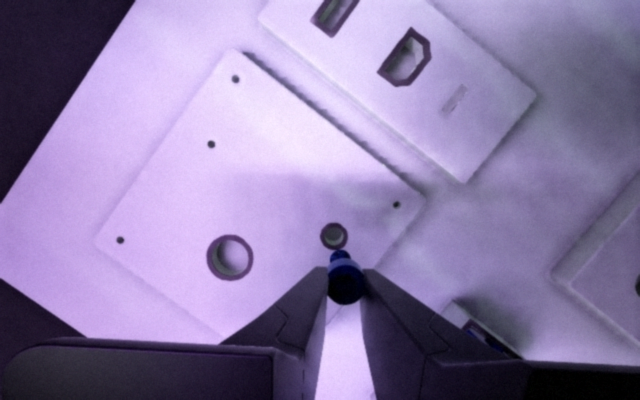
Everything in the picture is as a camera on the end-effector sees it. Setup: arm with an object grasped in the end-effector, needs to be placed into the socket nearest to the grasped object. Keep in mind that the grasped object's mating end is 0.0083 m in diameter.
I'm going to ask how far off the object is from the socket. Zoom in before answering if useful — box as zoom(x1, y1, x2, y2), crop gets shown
zoom(290, 210, 390, 310)
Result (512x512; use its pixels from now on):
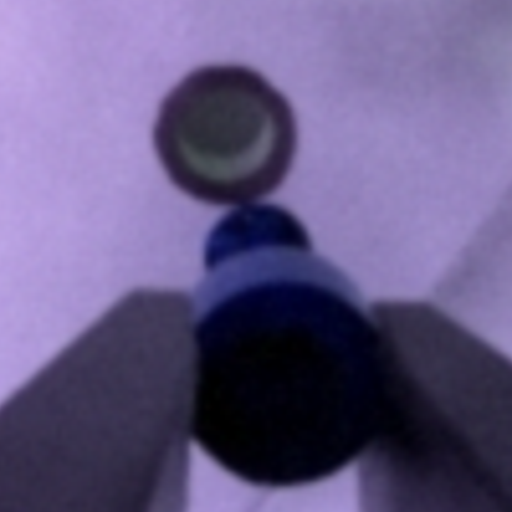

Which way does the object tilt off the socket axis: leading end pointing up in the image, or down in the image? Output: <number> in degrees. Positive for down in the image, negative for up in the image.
+1

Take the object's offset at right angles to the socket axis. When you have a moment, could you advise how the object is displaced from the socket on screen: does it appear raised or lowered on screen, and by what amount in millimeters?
Lowered, 4 mm

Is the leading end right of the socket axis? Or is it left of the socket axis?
right
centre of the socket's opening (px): (225, 136)
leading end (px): (257, 252)
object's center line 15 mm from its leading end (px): (270, 315)
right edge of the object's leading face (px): (311, 252)
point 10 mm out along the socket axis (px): (230, 163)

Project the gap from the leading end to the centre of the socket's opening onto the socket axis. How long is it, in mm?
Unclear when looking along the axis: probably 12 to 28 mm. A look from the side would settle it.
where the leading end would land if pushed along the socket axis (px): (243, 185)
